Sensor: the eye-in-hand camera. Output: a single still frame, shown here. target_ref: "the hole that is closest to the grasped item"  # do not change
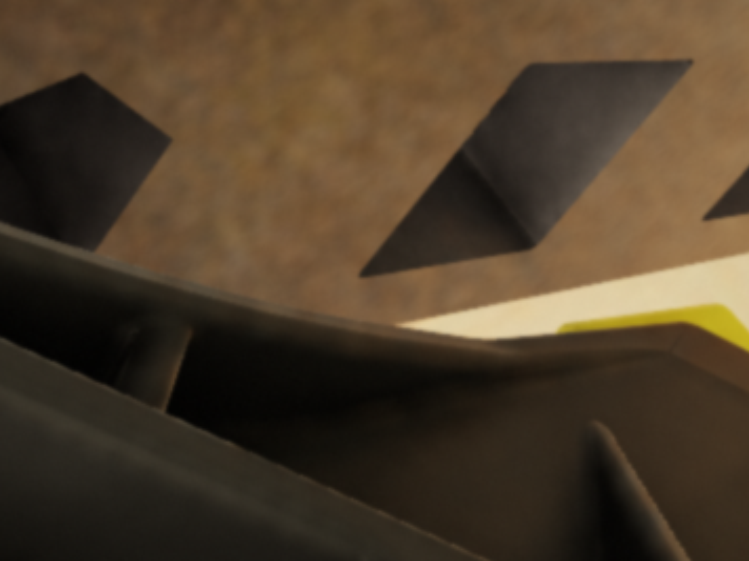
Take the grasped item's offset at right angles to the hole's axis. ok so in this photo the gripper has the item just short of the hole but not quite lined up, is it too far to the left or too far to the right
too far to the left
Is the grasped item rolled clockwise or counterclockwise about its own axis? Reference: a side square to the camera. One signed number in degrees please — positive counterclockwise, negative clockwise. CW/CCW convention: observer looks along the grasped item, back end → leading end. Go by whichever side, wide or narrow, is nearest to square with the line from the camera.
34
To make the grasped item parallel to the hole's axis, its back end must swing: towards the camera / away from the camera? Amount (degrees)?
Away, 8°
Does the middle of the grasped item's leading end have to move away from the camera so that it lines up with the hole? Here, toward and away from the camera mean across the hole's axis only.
Yes
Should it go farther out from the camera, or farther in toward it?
Farther out from the camera, 14 mm.
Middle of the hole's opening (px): (531, 165)
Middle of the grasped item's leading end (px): (569, 403)
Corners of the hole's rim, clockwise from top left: (527, 62), (697, 59), (534, 249), (354, 279)
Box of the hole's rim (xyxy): [354, 59, 697, 279]
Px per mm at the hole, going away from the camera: 3.1
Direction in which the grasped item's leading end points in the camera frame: [-0.57, -0.66, 0.49]
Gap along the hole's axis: 29 mm
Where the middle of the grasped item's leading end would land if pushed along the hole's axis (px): (414, 198)
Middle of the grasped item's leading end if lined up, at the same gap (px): (682, 354)
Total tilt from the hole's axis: 8°
